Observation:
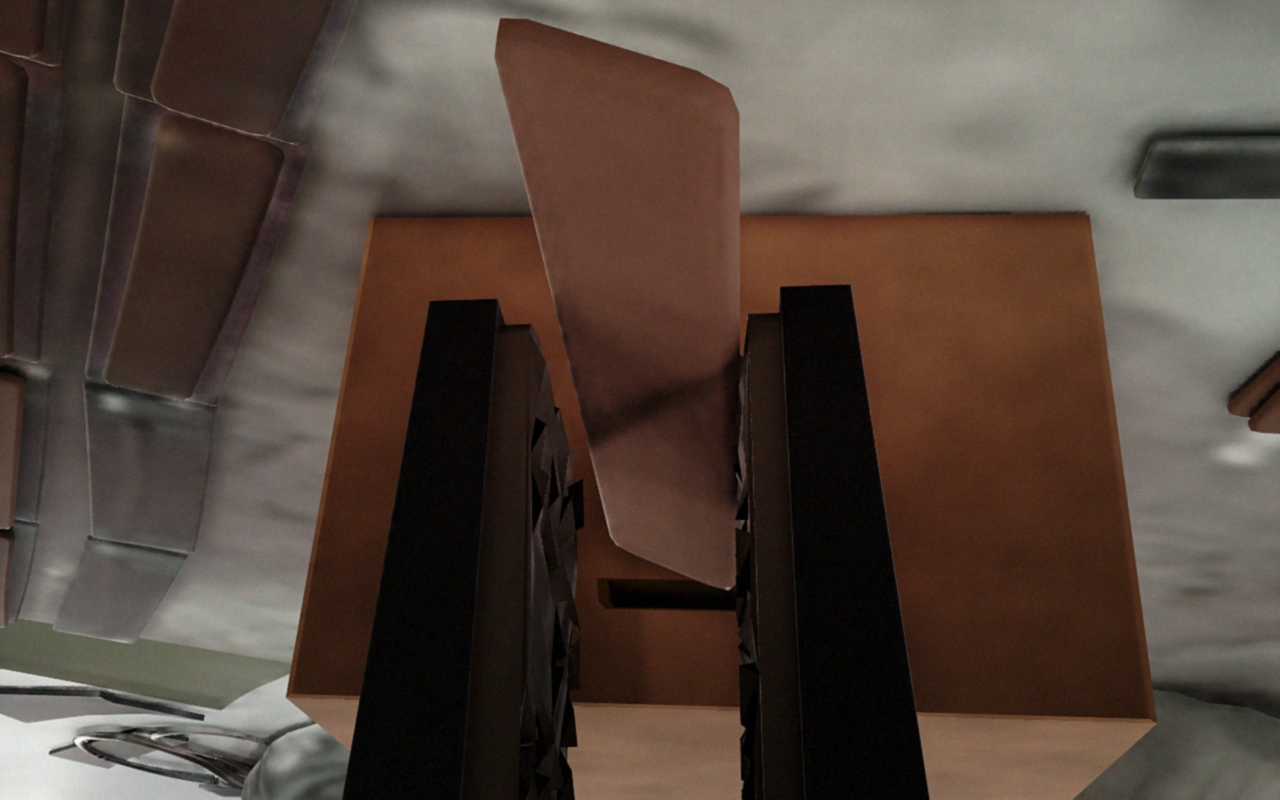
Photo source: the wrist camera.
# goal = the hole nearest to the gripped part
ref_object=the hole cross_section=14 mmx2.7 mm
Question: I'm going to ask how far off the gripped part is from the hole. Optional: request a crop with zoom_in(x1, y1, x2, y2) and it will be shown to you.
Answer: zoom_in(530, 340, 900, 710)
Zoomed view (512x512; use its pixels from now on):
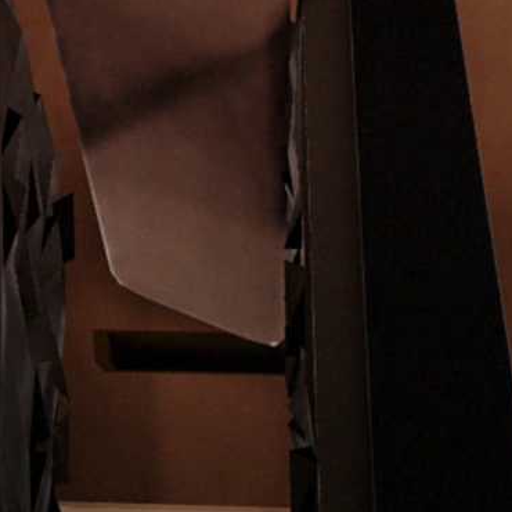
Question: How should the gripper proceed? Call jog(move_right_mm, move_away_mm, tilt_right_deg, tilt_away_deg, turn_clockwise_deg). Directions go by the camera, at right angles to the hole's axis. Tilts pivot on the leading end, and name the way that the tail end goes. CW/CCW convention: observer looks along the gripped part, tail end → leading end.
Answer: jog(0.1, 0.5, 0, 0, -22)
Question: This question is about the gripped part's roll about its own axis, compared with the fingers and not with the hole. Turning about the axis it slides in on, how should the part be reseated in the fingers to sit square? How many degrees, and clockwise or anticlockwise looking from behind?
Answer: 24.2 degrees anticlockwise
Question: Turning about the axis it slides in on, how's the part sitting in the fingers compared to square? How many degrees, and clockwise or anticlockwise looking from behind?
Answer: 24.2 degrees clockwise
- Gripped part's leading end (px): (198, 314)
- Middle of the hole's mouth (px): (206, 352)
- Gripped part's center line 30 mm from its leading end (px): (170, 103)
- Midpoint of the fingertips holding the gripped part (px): (168, 95)
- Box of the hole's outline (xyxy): [106, 332, 306, 373]
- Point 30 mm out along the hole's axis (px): (177, 168)
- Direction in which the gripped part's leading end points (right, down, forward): [0.07, 0.46, 0.88]
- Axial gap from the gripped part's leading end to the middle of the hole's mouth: 8.9 mm
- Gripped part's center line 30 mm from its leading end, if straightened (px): (165, 102)
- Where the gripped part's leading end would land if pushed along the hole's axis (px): (205, 359)
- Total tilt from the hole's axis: 0.5 degrees
